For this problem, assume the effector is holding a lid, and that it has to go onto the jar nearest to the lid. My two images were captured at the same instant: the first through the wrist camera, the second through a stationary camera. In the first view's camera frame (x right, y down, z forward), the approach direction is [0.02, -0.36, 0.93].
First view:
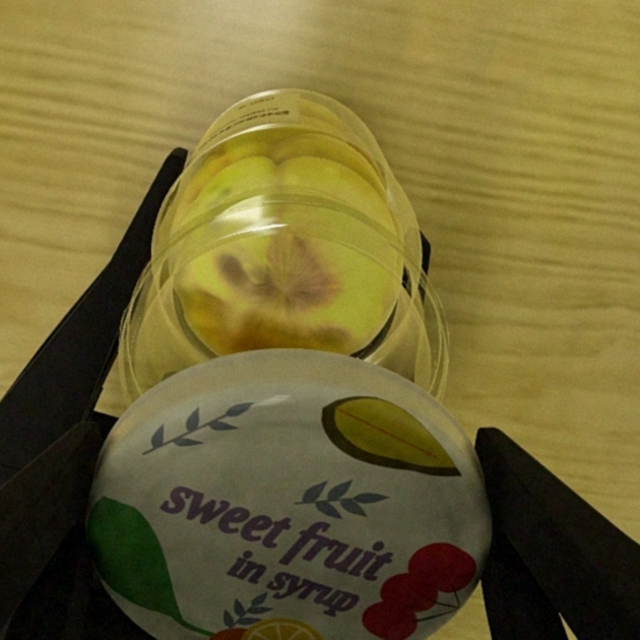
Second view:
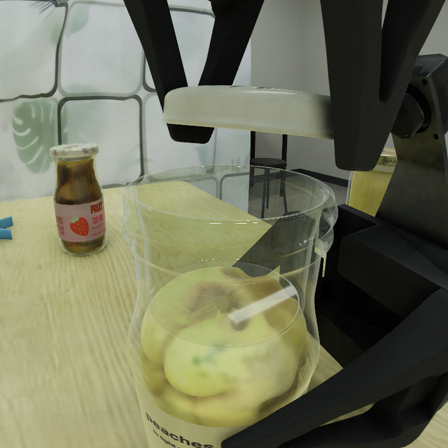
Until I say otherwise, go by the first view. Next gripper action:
Tilt the lid's rear end 5° nearer to the camera, pivoting on its leading end. Move the lid 1.2 mm to the left and 15.3 mm nearer to the camera. Then guide it straight on.

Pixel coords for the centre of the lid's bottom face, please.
(287, 507)

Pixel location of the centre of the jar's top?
(282, 377)

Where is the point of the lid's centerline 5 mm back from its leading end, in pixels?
(287, 533)

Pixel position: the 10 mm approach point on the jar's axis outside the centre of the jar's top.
(281, 412)

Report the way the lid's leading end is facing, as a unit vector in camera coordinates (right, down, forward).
[0.02, -0.45, 0.89]

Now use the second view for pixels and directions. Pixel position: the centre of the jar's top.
(229, 183)

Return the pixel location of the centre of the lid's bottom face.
(267, 131)

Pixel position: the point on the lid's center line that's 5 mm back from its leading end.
(268, 113)

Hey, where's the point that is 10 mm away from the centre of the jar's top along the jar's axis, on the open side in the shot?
(230, 144)

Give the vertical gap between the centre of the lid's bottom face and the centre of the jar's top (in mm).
12.7

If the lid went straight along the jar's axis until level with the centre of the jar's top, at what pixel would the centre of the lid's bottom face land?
(265, 174)

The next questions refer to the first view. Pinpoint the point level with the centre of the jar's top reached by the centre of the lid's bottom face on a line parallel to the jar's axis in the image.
(288, 455)

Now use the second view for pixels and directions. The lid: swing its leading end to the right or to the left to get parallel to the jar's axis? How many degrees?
4° right

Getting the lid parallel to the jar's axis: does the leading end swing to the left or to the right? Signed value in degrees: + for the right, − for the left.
+4
